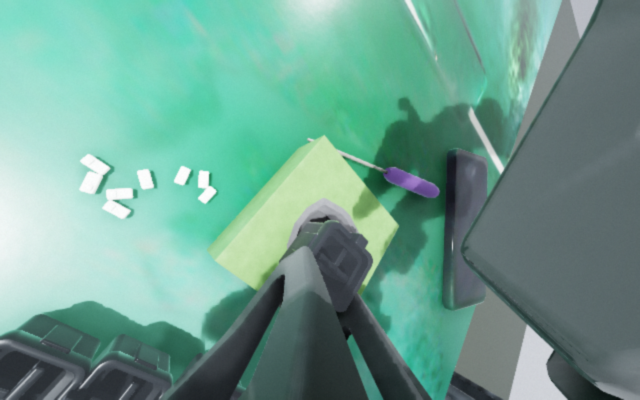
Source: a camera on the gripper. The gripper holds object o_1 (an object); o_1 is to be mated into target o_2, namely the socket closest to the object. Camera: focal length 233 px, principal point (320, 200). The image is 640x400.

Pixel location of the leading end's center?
(311, 257)
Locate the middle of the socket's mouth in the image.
(327, 241)
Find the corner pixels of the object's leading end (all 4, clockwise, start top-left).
(308, 219), (342, 252), (315, 295), (275, 263)
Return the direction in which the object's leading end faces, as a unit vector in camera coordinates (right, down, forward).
[-0.52, 0.05, 0.85]
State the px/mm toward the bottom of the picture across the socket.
1.9
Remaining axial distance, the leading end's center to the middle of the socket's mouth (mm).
2.3 mm
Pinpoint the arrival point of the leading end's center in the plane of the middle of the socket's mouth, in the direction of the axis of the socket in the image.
(309, 256)
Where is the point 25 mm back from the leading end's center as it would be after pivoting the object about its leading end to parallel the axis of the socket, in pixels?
(342, 268)
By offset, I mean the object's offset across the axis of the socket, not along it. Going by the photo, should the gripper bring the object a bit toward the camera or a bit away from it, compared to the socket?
A bit away from the camera, 8.2 mm.
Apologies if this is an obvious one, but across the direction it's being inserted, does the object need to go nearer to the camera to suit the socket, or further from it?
further
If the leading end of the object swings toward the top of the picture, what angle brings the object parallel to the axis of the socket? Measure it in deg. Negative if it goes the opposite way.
0.5
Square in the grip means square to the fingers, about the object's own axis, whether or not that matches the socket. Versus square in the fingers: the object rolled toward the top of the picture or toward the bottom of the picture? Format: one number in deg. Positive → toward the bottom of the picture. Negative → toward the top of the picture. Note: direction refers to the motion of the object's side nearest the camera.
1.0
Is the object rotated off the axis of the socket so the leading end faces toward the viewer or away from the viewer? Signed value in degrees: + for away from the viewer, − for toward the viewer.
0.2
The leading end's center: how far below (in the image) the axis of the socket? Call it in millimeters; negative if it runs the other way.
9.9
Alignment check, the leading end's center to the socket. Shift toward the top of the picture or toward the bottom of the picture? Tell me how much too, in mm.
Up, 9.9 mm
